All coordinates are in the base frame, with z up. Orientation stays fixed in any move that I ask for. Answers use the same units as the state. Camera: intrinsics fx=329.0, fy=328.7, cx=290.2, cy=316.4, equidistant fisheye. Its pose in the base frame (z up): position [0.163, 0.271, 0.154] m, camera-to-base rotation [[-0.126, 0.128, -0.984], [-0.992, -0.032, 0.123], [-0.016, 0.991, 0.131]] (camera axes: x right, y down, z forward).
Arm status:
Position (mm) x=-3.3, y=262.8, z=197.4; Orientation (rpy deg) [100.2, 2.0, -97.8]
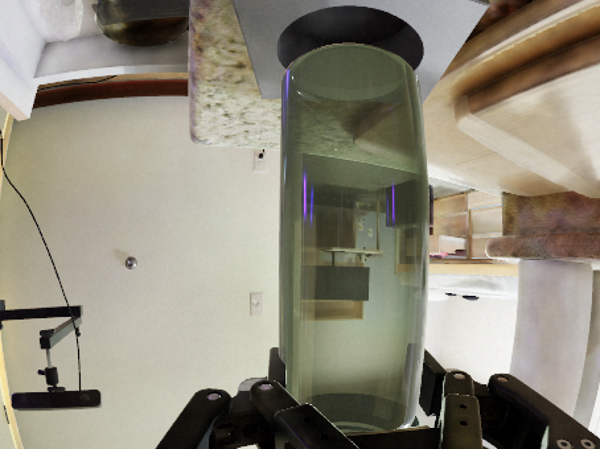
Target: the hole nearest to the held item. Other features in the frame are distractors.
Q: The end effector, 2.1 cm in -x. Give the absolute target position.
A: x=-24.3, y=262.8, z=197.4
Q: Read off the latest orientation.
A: [100.2, 2.0, -97.8]
